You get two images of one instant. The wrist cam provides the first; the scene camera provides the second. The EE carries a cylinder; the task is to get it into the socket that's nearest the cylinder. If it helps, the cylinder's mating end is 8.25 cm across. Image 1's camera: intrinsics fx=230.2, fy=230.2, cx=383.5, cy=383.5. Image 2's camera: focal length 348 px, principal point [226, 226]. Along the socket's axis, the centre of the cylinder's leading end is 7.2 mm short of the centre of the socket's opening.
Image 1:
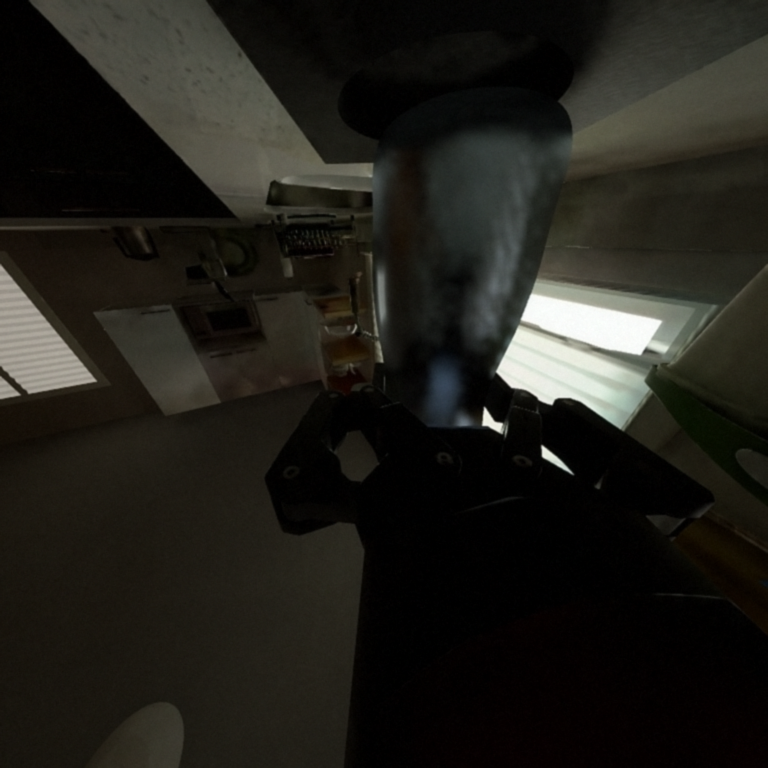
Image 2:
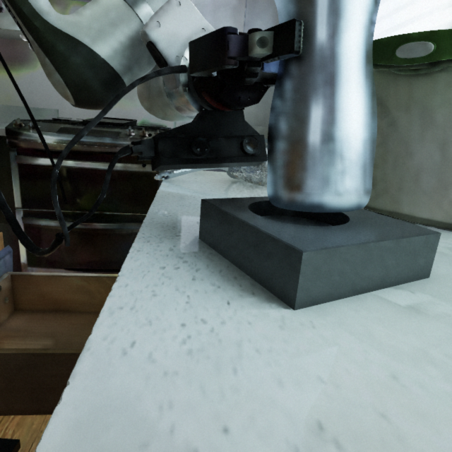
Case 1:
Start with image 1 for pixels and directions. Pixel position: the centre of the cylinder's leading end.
[466, 141]
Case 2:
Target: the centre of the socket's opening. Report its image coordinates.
[444, 110]
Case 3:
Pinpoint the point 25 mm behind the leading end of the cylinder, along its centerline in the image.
[456, 211]
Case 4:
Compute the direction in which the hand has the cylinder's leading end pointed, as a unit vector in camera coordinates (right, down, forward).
[0.02, -0.89, -0.46]
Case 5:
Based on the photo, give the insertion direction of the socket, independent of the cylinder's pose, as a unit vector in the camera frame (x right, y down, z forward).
[-0.02, -0.84, -0.54]
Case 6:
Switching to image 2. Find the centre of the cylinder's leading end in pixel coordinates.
[316, 204]
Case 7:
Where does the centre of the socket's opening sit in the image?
[297, 211]
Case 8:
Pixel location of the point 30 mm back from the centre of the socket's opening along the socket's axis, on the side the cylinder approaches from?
[302, 175]
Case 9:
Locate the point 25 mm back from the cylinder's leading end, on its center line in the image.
[318, 174]
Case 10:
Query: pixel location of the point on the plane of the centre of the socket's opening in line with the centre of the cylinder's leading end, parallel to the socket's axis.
[315, 213]
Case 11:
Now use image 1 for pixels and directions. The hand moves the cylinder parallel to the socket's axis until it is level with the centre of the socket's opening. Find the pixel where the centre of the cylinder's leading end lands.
[468, 117]
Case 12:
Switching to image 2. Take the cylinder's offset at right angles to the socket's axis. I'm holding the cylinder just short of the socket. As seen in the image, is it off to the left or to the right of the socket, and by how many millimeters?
To the right, 14 mm
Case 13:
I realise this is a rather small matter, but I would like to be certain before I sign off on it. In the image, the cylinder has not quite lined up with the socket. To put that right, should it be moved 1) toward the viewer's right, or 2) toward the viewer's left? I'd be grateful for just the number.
2
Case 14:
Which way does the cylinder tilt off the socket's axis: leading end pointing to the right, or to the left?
Right
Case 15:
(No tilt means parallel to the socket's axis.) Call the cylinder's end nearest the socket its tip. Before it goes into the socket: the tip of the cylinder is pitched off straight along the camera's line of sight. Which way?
Toward the lens
